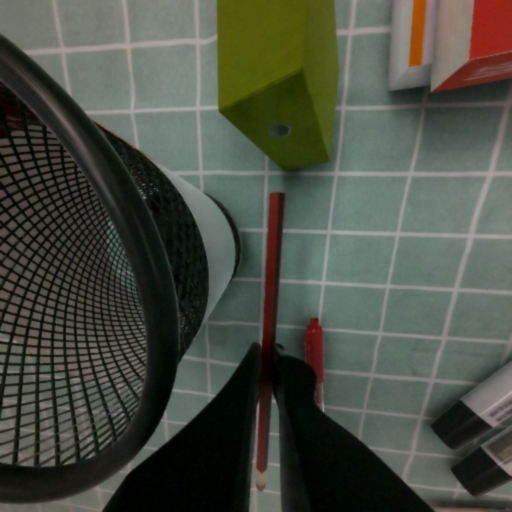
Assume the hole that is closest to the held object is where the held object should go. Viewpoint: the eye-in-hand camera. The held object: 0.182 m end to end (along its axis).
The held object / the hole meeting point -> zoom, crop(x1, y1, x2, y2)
crop(180, 70, 370, 260)
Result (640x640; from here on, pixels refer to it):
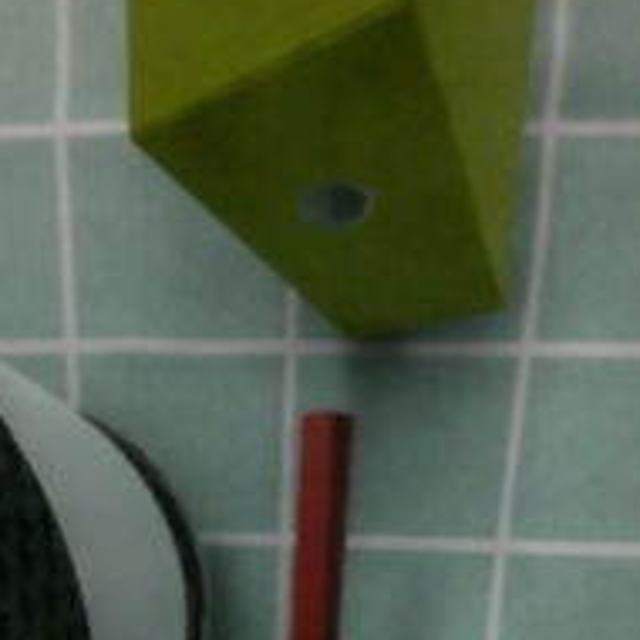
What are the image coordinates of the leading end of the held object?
x=326, y=418
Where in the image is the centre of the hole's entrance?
x=336, y=206
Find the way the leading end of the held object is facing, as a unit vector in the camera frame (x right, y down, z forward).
[0.04, -0.98, -0.17]
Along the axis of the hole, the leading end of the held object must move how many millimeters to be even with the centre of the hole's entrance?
24.5 mm
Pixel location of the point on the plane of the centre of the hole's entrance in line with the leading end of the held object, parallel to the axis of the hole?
x=337, y=214
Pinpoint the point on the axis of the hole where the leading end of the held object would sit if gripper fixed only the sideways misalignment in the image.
x=325, y=415
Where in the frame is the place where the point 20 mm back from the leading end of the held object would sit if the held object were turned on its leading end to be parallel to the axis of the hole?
x=319, y=566
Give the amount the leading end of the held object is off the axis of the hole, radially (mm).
1.6
